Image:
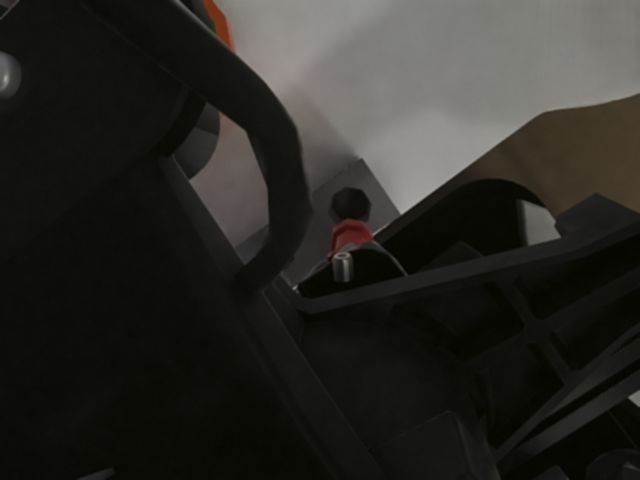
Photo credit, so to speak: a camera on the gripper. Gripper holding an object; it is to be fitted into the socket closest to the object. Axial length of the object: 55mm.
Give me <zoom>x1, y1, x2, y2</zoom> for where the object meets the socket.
<zoom>270, 150, 430, 310</zoom>
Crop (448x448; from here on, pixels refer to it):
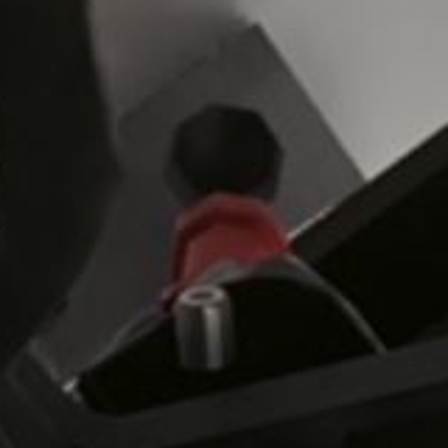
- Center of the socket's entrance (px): (223, 164)
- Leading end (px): (229, 246)
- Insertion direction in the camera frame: [0.07, -0.15, 0.99]
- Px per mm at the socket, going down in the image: 5.4
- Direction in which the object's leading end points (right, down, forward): [0.09, -0.33, 0.94]

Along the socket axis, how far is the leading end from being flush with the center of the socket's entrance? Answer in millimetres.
Hard to tell from nearly end-on: roughly 3 to 29 mm. A look from the side would settle it.

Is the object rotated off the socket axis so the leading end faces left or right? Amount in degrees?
Right, 1°

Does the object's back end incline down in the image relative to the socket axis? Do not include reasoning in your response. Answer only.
Yes

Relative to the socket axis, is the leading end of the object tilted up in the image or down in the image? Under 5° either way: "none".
Up

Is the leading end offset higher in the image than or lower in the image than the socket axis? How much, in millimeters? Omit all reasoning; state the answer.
Lower, 12.2 mm

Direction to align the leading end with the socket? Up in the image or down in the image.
Up
